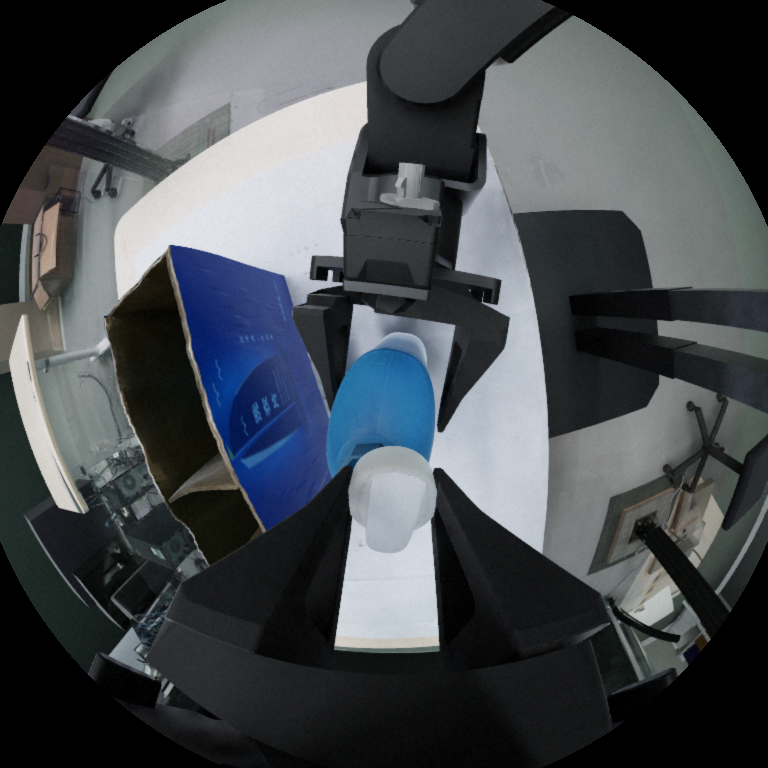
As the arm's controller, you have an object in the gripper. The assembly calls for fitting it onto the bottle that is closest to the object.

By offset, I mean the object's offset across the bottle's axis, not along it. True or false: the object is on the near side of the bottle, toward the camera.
True
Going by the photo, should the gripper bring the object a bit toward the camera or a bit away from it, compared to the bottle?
A bit away from the camera, 4.9 mm.
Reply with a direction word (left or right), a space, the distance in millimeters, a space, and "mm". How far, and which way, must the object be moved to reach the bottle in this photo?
left 9.2 mm
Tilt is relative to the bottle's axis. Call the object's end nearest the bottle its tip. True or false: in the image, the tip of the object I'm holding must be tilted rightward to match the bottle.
True
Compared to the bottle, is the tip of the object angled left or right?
Left.
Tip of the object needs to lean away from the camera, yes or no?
Yes
